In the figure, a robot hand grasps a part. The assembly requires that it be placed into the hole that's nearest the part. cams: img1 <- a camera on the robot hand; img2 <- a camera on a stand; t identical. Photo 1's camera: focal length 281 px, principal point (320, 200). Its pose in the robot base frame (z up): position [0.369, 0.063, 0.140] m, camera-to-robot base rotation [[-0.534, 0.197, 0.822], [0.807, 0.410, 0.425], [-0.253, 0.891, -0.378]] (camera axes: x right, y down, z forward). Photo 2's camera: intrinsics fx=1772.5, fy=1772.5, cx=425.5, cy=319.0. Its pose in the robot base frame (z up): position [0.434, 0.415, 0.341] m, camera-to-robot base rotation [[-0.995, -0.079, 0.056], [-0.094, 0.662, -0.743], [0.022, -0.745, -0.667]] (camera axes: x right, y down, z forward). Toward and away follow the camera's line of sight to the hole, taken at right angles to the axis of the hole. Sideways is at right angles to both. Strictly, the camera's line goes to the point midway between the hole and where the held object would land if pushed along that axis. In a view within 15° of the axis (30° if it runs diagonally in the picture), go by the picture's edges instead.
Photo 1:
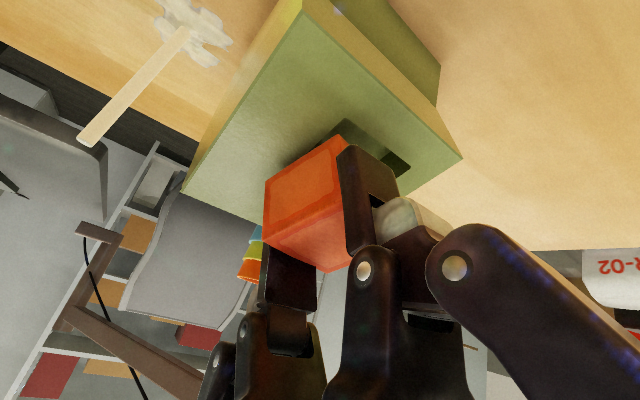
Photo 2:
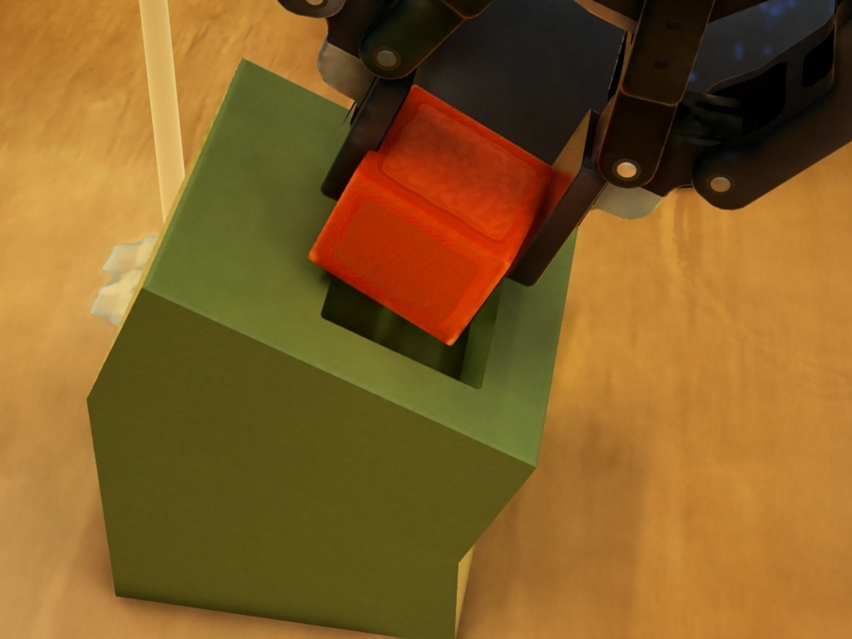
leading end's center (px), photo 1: (329, 182)
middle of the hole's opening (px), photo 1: (346, 172)
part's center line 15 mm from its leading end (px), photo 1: (331, 212)
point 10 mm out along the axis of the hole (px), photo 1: (348, 189)
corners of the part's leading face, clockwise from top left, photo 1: (264, 180), (336, 131), (390, 184), (323, 219)
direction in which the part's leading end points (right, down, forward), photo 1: [-0.05, -0.78, 0.62]
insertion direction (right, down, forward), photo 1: [-0.02, -0.75, 0.66]
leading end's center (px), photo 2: (409, 252)
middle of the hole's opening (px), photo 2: (416, 293)
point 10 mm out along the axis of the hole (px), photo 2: (435, 265)
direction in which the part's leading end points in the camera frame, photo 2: [-0.39, 0.59, 0.71]
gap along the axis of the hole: 5.4 mm
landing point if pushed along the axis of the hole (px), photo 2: (399, 267)
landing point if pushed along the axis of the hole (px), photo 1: (328, 173)
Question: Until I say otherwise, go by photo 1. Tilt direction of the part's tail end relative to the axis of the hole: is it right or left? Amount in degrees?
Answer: 1.2° right
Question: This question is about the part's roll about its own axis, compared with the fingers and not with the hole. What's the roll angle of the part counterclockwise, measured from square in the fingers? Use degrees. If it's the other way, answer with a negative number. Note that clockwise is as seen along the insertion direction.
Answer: -10.7
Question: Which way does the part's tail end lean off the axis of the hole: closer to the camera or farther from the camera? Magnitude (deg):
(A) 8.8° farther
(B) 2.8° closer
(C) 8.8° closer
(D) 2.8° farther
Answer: D
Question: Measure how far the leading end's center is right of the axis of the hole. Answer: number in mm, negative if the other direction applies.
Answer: -7.6
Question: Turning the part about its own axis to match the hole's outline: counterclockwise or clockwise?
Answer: counterclockwise
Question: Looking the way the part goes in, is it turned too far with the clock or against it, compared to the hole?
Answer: With it
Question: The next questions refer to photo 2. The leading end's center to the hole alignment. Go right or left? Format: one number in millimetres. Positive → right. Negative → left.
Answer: 6.4
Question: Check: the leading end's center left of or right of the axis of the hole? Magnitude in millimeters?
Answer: 6.4 mm left
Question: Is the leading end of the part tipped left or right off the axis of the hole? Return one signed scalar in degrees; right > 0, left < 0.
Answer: 0.4
